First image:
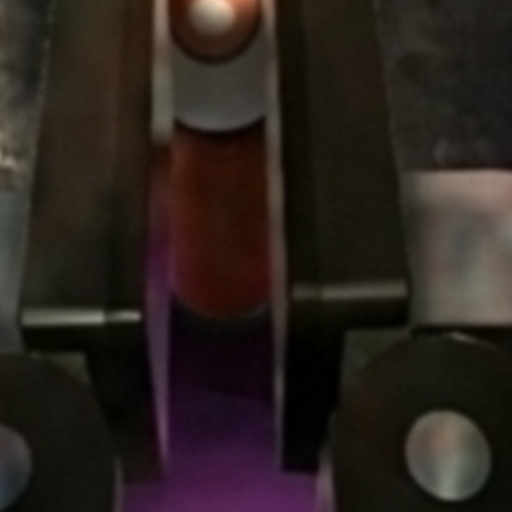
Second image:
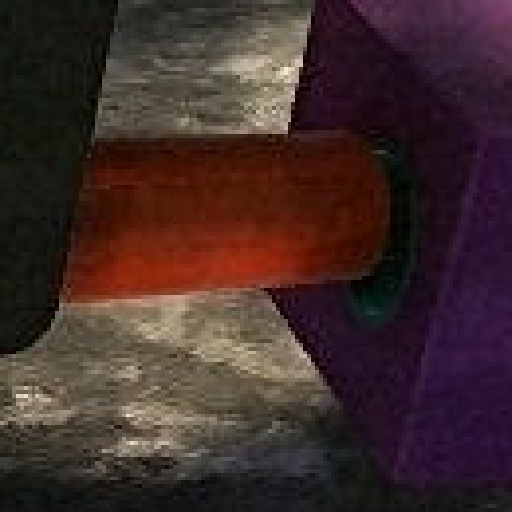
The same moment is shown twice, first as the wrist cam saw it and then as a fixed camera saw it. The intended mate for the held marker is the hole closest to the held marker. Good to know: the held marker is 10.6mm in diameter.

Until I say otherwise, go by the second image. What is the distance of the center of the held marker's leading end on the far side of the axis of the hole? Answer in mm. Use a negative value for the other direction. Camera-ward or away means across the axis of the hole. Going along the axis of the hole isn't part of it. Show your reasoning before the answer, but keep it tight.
The second image: leading end at (352, 205), hole at (376, 232)
The first image: leading end at (225, 272), hole at (217, 268)
Let g be the gap along the axis, d the offset away from the second image's camera, and s the offset downward in the second image
s ≈ -1.8 mm
In the second image it looks 1.7 mm out along the axis: 0.92 g + 0.4 d = 1.7
In the first image it looks 0.7 mm across the axis (right is positive): 0.84 d - 0.54 s = 0.7
Solving: g = 2.0 mm, d = -0.3 mm
Answer: -0.3
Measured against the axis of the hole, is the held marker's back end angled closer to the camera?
yes
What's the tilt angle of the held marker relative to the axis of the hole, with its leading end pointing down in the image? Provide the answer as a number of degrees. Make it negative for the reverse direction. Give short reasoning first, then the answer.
Leading end at (352, 205)
20 mm back along its center line: (85, 221)
If it were straight, that would be at (68, 185)
The difference has a component of 34.5 px down in the image
At about 15.64 px/mm, that's 34.5 / 15.64 = 2.2 mm
Its back end leans asin(2.2 / 20) = 6° that way, so its leading end points up in the image
Answer: -6
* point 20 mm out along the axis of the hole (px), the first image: (255, 128)
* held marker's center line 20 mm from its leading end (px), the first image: (219, 118)
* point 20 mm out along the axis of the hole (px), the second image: (96, 214)
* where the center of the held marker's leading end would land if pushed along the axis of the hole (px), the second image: (379, 207)
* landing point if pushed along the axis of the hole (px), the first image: (221, 285)
